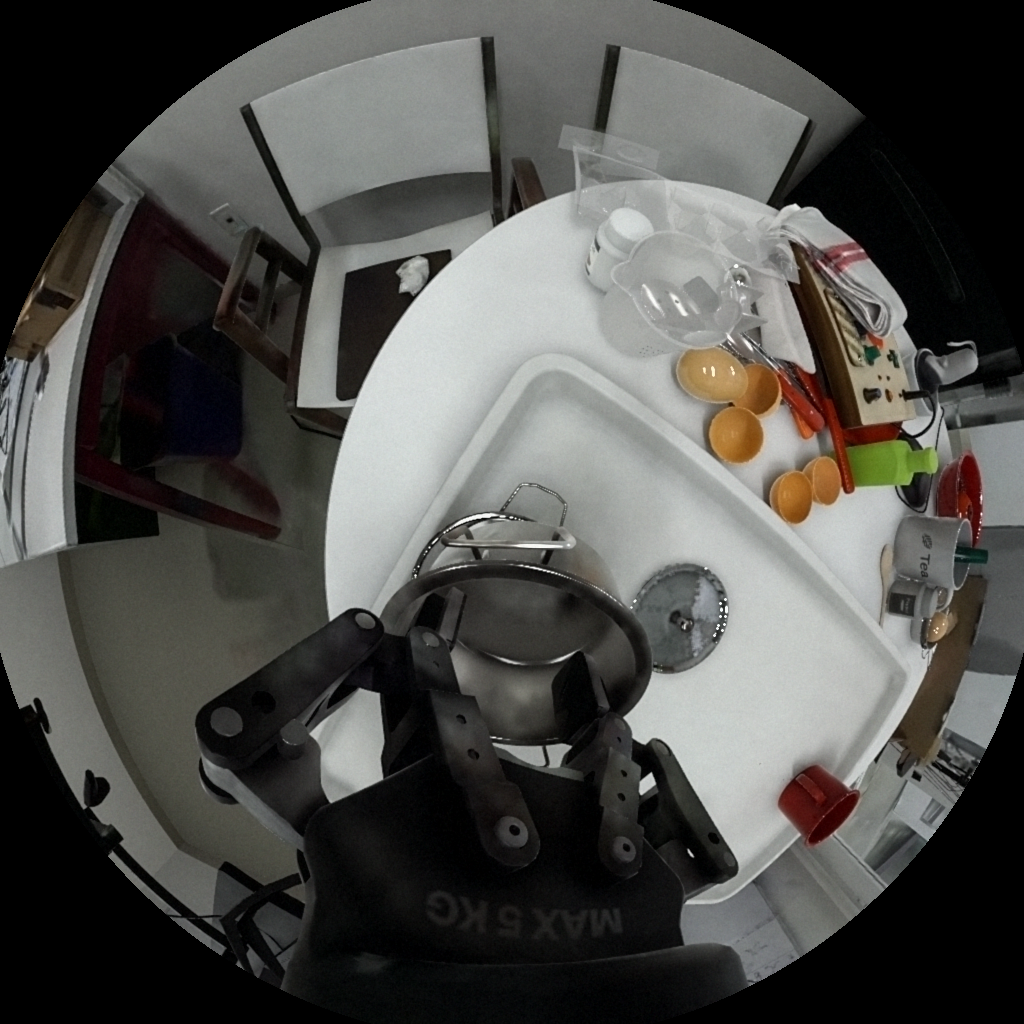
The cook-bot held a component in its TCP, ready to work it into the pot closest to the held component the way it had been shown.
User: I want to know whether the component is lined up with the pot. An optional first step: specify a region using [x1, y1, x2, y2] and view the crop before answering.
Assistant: [320, 400, 680, 760]
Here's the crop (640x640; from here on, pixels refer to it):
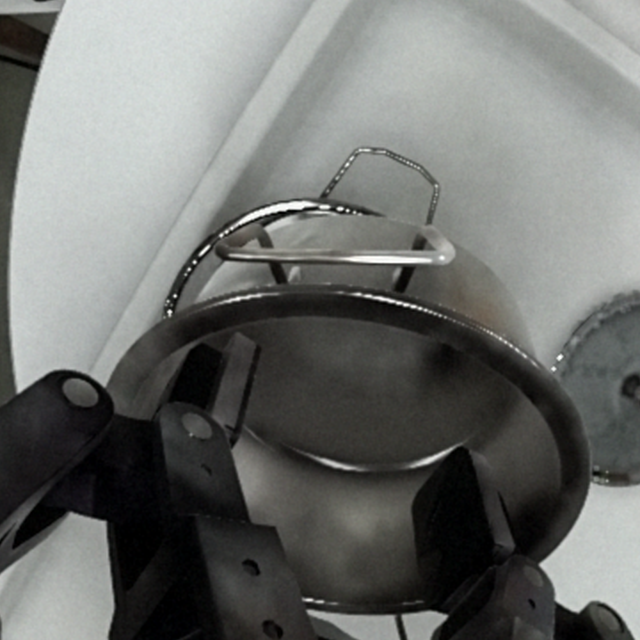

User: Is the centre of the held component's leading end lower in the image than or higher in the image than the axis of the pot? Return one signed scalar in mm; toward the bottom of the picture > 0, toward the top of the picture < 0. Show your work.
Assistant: Leading end at (360, 360), pot at (311, 356)
Gap along the axis ≈ 33.8 mm
Pushed straight in, it lands at (355, 330)
Its miss has a component of 25.9 px toward the top of the picture
Scale that way ≈ 3.17 px/mm
Offset = 25.9 / 3.17 = 8.2 mm
Answer: -8.2

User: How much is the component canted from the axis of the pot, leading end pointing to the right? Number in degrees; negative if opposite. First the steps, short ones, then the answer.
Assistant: Leading end at (360, 360)
50 mm back along its center line: (333, 517)
If it were straight, that would be at (372, 433)
The difference has a component of 38.1 px to the left
At about 5.4 px/mm, that's 38.1 / 5.4 = 7.1 mm
Its tail end leans asin(7.1 / 50) = 8° that way, so its leading end points to the right
Answer: 8

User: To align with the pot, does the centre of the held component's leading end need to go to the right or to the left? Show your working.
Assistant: Leading end at (360, 360), pot at (311, 356)
Gap along the axis ≈ 33.8 mm
Pushed straight in, it lands at (355, 330)
Its miss has a component of 44.4 px to the right
Scale that way ≈ 3.29 px/mm
Offset = 44.4 / 3.29 = 13.5 mm
Answer: left

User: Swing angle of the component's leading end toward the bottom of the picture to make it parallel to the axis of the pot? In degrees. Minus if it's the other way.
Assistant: 24

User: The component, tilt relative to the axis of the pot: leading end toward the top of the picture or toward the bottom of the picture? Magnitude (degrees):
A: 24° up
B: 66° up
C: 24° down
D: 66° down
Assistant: A

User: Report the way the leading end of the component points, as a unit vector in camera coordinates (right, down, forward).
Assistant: [0.13, -0.42, 0.90]

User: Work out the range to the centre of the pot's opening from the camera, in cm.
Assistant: 20.0 cm
